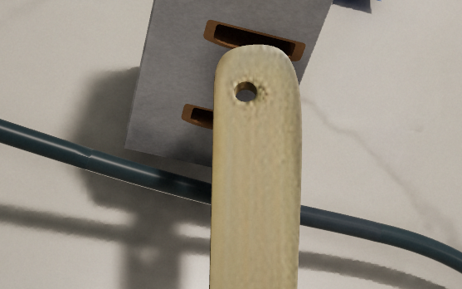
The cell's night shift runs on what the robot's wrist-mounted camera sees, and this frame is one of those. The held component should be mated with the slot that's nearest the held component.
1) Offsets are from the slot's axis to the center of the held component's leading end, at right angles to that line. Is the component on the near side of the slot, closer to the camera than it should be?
Yes
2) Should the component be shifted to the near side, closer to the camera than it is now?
No
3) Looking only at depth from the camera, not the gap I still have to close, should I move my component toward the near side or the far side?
Toward the far side.
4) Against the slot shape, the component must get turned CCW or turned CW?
CW
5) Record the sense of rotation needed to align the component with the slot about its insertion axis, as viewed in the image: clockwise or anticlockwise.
clockwise
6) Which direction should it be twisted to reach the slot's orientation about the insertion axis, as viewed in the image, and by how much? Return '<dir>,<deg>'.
clockwise,16.2
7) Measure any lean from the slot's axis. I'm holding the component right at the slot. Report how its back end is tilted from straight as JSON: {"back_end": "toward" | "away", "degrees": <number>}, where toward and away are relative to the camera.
{"back_end": "away", "degrees": 29.6}
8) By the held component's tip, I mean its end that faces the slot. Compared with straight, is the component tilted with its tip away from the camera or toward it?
It's tilted with its tip toward the camera.
